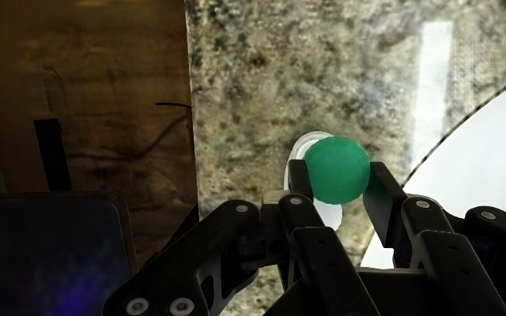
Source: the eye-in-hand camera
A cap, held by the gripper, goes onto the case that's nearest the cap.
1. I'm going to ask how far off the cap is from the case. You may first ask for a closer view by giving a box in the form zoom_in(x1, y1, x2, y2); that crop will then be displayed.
zoom_in(280, 90, 400, 210)
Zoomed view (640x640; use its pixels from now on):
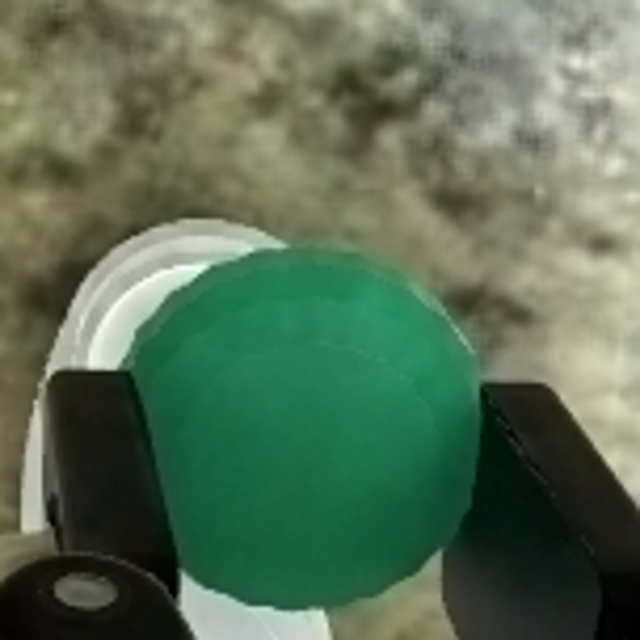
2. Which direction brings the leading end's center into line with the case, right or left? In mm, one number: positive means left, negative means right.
7.5
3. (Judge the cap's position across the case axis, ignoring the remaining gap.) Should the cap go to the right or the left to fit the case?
It should go to the left.
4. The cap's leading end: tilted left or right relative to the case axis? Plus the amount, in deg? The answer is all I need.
Left, 1°
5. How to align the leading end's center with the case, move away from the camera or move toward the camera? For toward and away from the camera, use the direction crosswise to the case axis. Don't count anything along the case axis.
Away
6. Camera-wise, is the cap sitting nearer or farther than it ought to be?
nearer
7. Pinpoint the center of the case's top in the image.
[203, 378]
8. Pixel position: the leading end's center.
[292, 417]
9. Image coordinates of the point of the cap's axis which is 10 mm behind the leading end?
[305, 464]
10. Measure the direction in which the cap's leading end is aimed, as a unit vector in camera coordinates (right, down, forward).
[0.10, -0.36, 0.93]
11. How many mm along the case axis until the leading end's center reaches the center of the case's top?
29.5 mm
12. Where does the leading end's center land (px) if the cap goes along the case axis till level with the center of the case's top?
[271, 334]
